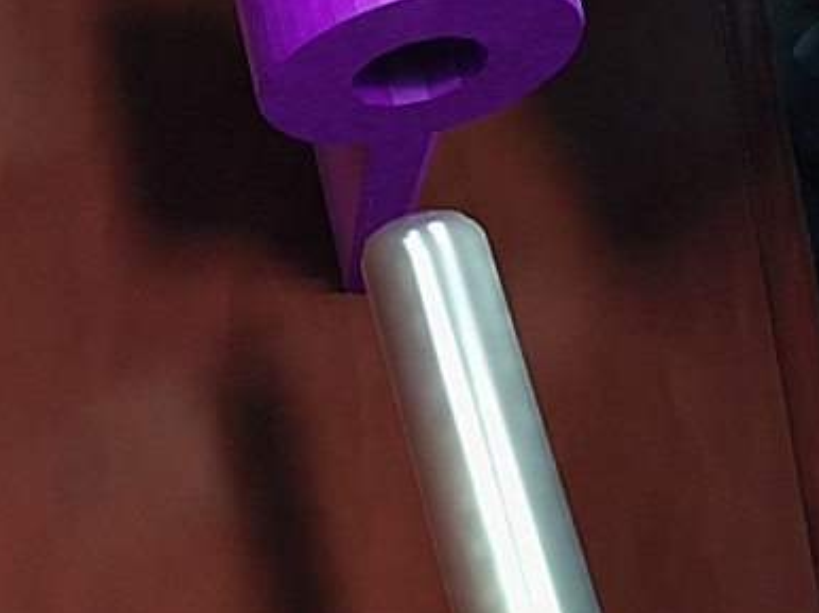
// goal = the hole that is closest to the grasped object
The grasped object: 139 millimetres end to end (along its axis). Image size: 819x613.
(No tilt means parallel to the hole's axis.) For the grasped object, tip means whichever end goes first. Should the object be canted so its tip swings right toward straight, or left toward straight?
Right

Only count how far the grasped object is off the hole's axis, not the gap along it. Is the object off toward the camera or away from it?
away

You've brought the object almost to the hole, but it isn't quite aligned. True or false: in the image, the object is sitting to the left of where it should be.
True

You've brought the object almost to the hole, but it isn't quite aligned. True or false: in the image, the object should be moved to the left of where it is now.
False
